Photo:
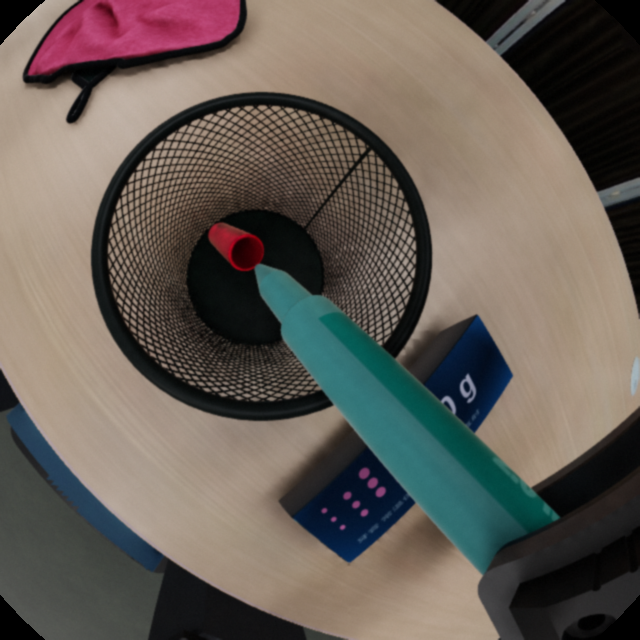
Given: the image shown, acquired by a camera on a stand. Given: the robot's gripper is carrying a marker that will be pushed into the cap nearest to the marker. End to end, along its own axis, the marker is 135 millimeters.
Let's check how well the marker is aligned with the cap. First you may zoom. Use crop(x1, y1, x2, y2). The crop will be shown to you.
crop(150, 190, 300, 340)
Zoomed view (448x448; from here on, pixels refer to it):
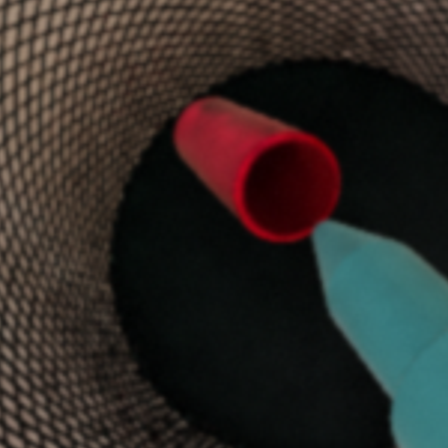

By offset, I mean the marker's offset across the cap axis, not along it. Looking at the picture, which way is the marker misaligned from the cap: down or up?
Up

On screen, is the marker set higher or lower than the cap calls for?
higher

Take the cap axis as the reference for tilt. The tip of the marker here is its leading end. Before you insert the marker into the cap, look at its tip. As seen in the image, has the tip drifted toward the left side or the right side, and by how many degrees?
The right side, 2.0 degrees

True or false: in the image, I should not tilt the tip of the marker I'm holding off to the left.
False

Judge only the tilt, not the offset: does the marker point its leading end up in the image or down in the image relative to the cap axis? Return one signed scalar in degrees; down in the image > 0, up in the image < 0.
-6.4
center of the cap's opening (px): [289, 188]
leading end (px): [323, 231]
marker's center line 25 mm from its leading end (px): [418, 335]
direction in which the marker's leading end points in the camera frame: [-0.52, -0.53, 0.66]
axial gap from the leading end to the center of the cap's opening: 24 mm
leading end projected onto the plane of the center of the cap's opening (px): [259, 183]
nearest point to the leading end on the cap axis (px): [358, 236]
